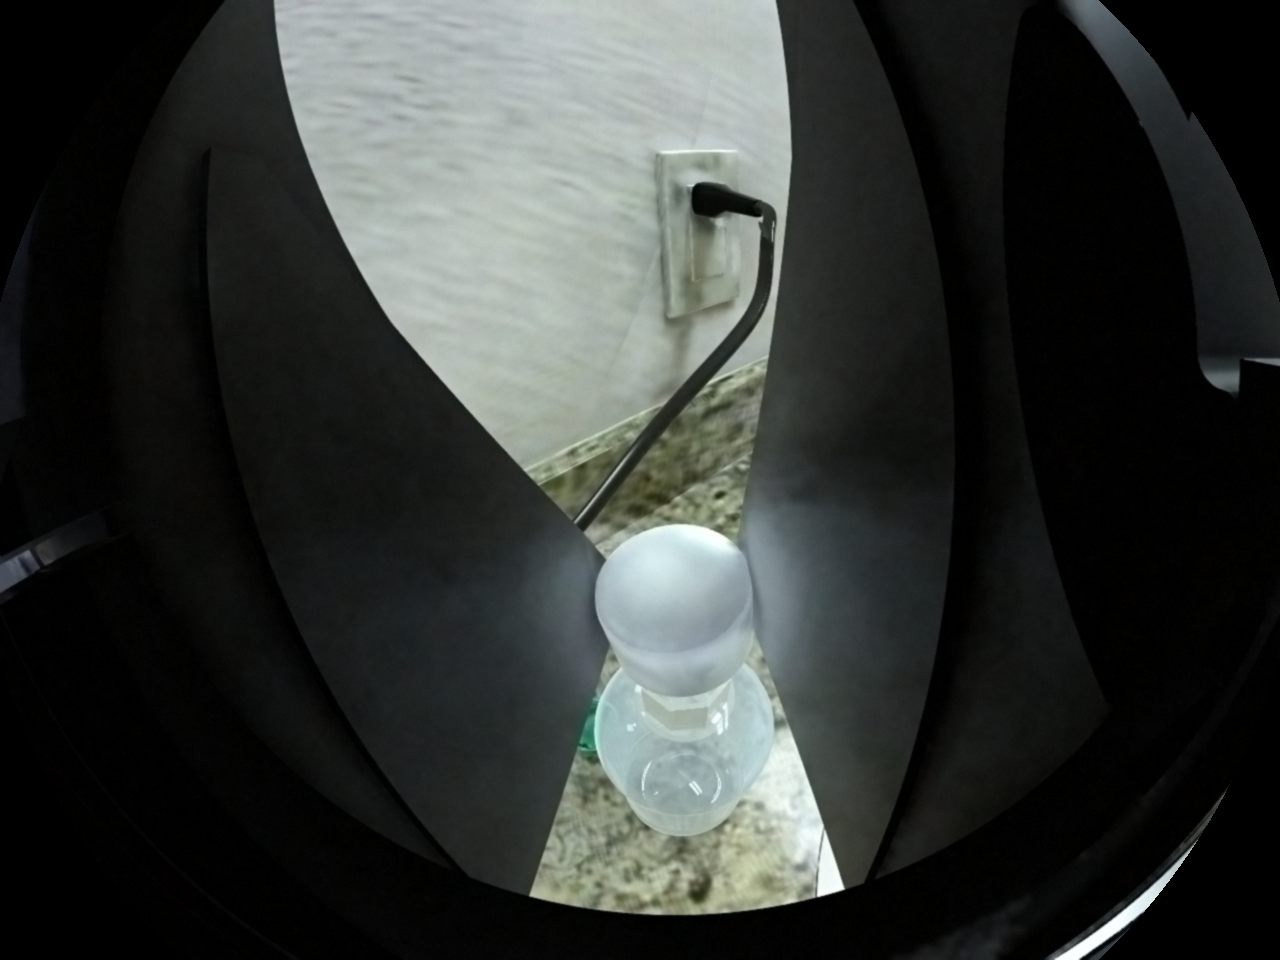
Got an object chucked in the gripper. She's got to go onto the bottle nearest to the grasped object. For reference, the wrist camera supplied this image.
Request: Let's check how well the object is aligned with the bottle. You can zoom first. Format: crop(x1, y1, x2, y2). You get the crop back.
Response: crop(540, 500, 800, 760)
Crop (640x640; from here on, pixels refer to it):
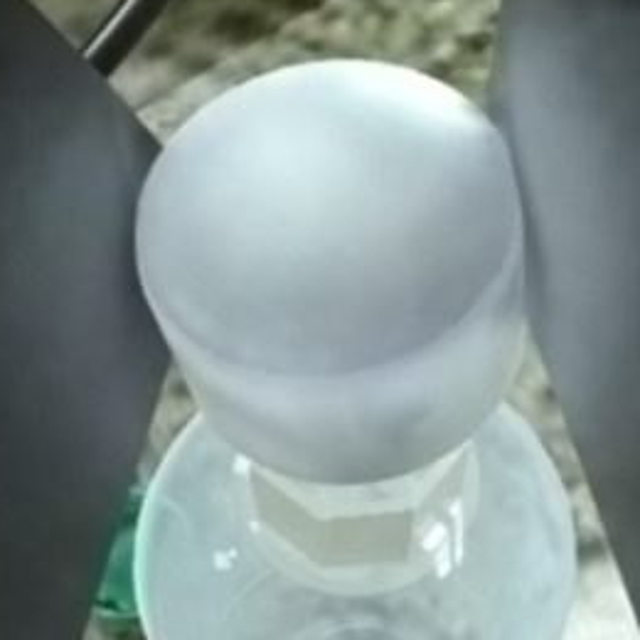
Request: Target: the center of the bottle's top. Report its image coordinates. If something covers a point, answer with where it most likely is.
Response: [355, 414]
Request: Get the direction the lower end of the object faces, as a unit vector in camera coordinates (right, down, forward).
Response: [0.19, 0.74, 0.65]
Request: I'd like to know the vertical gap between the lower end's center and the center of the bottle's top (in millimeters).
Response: 21 mm
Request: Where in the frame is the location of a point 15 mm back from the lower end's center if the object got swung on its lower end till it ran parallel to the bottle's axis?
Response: [351, 226]
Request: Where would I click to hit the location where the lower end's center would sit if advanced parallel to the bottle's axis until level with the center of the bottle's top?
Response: [353, 428]
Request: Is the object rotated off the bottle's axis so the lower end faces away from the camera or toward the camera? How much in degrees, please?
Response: away, 1°
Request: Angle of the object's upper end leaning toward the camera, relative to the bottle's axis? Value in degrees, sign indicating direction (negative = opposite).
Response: +1
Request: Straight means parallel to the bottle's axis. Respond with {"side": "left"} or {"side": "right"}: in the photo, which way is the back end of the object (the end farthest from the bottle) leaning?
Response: {"side": "left"}
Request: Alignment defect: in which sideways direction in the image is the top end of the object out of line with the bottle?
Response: Left
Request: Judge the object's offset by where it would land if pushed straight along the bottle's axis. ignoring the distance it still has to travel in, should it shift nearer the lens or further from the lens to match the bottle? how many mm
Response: further from the lens, 2 mm
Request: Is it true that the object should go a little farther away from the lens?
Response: Yes
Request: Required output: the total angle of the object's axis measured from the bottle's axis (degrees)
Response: 6°
